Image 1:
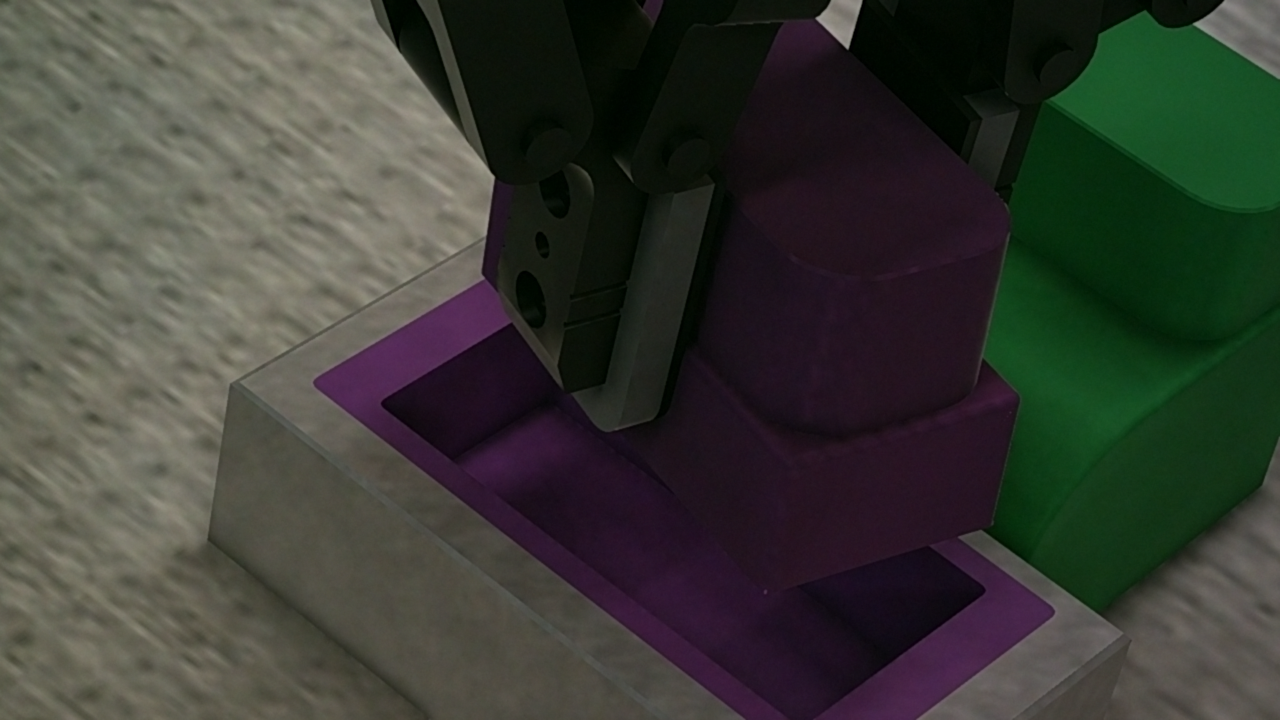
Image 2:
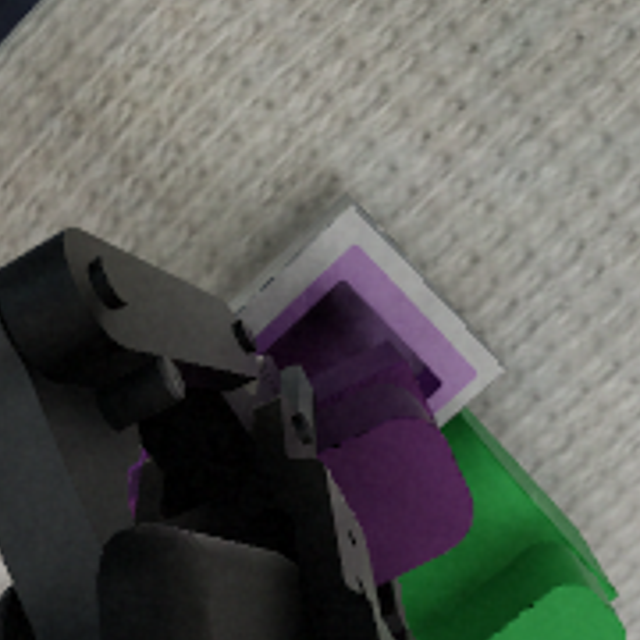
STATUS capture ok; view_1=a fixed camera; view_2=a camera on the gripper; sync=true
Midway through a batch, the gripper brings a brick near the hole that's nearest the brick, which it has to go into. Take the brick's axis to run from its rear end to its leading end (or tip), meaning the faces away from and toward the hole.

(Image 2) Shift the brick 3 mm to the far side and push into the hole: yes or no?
No. That move goes the wrong way. Tilt the brick's rear end 4 deg left and 2 deg to the far side, pivoting on its leading end. Twist it 17 deg counterclockwise, as seen from its rear end. Move the brick 3 mm to the near side. Then slide it straight in.
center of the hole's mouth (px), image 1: (681, 496)
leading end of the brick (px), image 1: (730, 395)
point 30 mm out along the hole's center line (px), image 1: (728, 304)
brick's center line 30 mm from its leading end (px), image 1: (768, 180)
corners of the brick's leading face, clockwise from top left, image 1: (477, 271), (700, 214), (996, 525), (763, 597)
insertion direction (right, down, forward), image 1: [-0.17, 0.73, 0.66]
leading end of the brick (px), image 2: (290, 465)
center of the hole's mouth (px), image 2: (290, 428)
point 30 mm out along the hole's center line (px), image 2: (289, 479)
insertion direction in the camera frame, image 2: [0.01, -0.38, 0.93]
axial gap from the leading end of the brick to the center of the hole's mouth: 16 mm
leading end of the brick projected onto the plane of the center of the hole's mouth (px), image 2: (290, 439)
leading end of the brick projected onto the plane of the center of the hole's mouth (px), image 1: (704, 497)

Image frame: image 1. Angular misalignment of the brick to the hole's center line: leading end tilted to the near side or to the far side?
near side

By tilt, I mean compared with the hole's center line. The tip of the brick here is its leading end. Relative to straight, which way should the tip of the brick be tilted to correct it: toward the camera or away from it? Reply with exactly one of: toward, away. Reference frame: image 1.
away

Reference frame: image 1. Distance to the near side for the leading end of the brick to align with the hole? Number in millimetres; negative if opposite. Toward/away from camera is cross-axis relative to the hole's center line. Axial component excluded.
+1

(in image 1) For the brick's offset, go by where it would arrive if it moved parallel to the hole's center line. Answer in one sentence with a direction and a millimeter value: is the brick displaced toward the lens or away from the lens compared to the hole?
It is displaced 1 mm away from the lens.
